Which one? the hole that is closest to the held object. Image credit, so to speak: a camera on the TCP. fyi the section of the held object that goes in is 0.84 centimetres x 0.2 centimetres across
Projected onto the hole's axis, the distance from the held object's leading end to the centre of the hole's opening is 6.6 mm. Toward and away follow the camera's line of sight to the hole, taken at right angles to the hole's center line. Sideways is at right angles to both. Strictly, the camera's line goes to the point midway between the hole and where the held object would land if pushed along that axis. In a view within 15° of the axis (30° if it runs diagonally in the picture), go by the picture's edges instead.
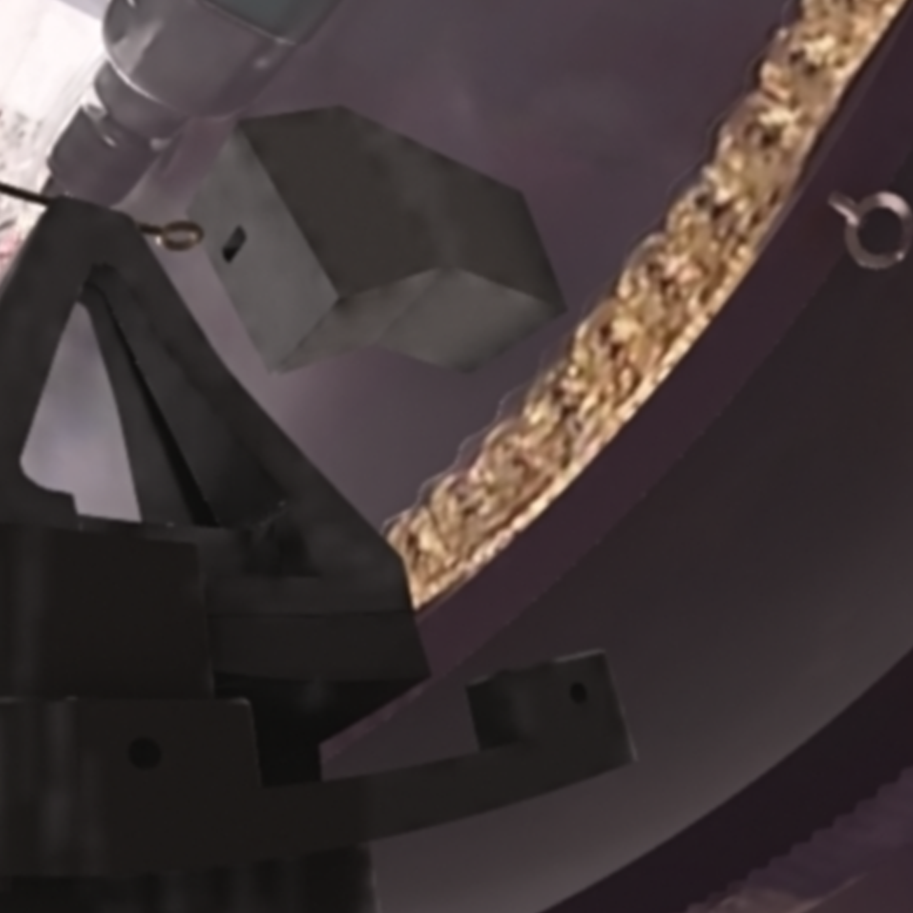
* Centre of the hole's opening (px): (233, 244)
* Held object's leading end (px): (201, 240)
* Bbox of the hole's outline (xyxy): [222, 224, 246, 263]
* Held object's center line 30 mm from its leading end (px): (43, 204)
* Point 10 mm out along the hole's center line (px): (186, 254)
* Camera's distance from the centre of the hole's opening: 17.2 cm
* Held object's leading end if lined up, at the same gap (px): (203, 250)
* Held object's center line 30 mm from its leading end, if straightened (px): (44, 267)
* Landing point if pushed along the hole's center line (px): (231, 234)

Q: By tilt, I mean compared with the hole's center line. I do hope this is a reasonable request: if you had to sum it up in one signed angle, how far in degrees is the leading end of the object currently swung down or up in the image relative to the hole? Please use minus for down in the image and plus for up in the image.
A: -21°

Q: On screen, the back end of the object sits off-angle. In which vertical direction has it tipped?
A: Up

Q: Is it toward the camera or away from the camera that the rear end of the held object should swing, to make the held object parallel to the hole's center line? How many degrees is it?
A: Toward, 1°
